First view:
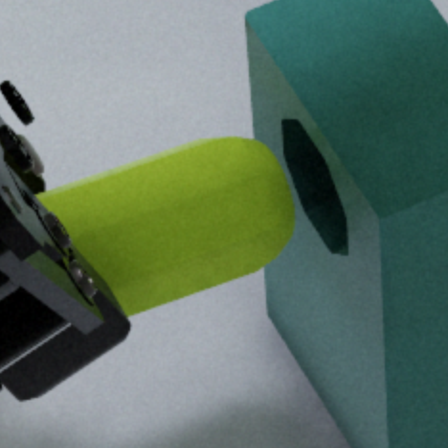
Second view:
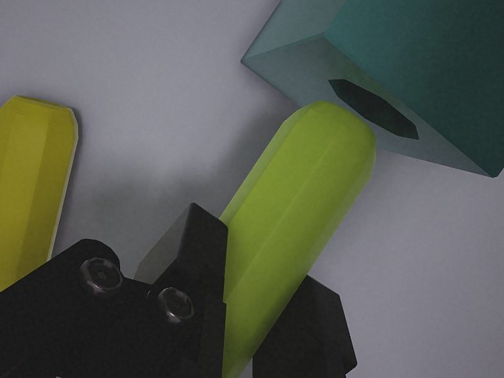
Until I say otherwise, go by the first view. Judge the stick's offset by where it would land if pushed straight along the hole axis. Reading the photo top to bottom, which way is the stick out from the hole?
Toward the top
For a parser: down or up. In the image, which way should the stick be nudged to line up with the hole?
down
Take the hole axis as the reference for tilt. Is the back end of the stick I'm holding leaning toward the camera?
Yes.
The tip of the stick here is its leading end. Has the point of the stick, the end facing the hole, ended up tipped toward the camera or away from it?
Away from it
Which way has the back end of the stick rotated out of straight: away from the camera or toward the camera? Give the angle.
Toward the camera, 3°
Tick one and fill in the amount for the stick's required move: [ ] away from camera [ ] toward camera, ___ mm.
Toward camera, 2.6 mm
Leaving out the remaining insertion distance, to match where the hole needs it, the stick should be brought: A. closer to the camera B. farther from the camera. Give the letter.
A
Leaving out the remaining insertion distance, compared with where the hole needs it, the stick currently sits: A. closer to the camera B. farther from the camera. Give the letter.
B
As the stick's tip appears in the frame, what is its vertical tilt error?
Tip tilted down
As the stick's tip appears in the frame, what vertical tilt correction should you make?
Tip tilted up
